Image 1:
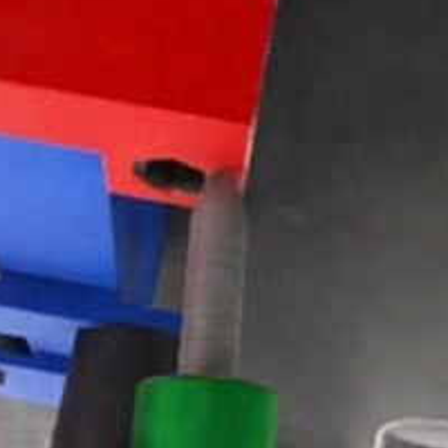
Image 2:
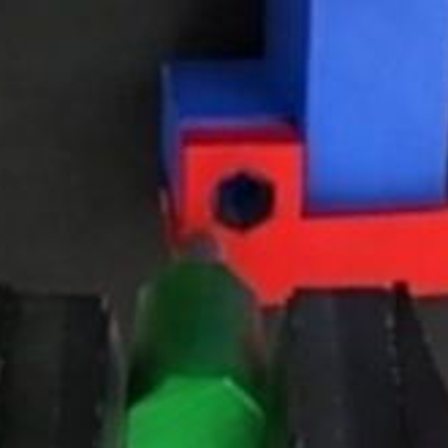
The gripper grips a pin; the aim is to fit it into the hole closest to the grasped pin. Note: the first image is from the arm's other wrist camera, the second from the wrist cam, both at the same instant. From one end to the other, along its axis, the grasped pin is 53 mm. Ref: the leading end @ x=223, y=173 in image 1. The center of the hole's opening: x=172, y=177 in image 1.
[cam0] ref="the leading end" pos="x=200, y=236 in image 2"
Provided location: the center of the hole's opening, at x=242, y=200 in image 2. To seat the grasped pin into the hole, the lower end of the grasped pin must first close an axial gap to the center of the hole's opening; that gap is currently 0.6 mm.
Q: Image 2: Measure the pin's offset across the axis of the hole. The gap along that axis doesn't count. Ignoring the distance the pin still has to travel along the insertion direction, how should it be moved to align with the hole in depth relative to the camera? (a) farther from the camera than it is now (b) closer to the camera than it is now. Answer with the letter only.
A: b
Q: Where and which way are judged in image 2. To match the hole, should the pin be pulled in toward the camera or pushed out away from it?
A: Pulled in
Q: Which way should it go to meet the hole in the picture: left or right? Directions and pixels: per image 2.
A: Right
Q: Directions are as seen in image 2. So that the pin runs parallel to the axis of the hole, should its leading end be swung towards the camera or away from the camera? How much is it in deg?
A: Towards, 2 deg
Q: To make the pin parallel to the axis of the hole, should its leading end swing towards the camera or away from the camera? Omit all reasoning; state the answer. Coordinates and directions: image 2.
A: Towards
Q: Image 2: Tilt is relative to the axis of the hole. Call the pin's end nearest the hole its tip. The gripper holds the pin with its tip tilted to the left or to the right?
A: The tip is tilted to the right.
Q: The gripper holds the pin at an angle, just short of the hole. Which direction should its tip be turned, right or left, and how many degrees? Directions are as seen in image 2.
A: Left, 6 degrees
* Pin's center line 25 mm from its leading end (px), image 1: x=205, y=399
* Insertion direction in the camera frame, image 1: [0.18, -0.93, 0.32]
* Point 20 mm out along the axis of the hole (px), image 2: x=263, y=257
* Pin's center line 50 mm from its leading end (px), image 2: x=195, y=420
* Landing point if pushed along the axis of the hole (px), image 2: x=200, y=234
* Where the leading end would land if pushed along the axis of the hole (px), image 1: x=223, y=169
